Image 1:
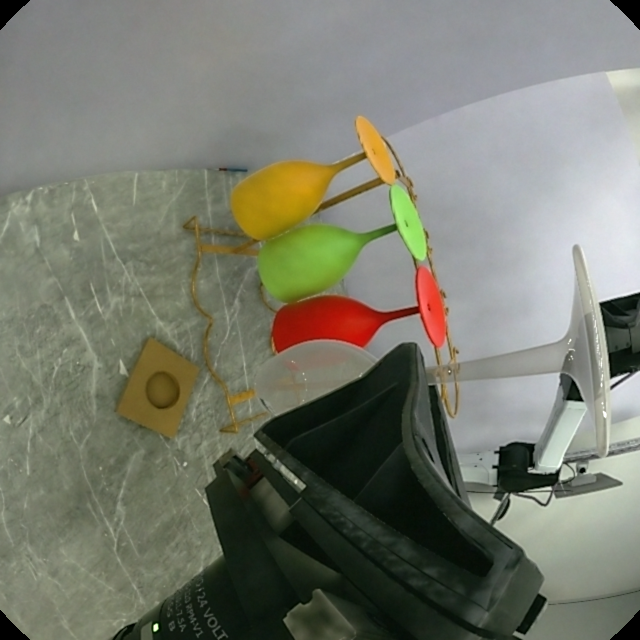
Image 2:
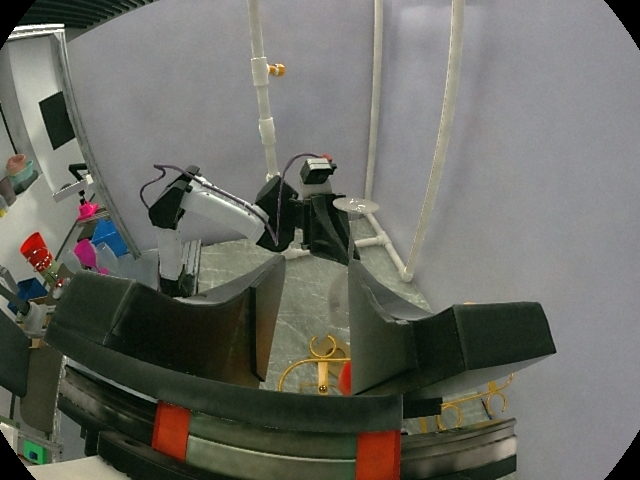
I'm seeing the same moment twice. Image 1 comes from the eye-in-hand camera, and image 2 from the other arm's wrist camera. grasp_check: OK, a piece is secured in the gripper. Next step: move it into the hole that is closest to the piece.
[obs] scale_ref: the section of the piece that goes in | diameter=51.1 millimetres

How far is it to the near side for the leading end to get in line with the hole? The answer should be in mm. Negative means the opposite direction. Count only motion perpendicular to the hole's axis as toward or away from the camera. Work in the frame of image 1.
14.2
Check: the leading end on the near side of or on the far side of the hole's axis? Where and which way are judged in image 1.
Far side
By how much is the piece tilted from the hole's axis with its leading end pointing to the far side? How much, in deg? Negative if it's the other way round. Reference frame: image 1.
18
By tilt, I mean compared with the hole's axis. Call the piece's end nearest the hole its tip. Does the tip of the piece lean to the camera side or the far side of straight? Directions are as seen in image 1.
It leans to the far side, by 18°.
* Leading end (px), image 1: (281,386)
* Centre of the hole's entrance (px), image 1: (163,390)
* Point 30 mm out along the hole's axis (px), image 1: (171,390)
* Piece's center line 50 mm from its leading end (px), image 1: (314,384)
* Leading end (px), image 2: (340,320)
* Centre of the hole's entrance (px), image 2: (335,356)
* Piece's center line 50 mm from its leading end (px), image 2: (344,298)
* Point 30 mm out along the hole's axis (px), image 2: (335,352)
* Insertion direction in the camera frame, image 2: [-0.01, 0.74, 0.68]
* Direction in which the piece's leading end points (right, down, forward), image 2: [-0.07, 0.90, 0.42]
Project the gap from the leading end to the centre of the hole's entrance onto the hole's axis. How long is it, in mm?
Hard to tell from this far: probably 192 to 236 mm. A closer look would help.
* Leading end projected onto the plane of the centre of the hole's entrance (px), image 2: (334,361)
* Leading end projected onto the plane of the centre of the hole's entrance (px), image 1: (172,389)
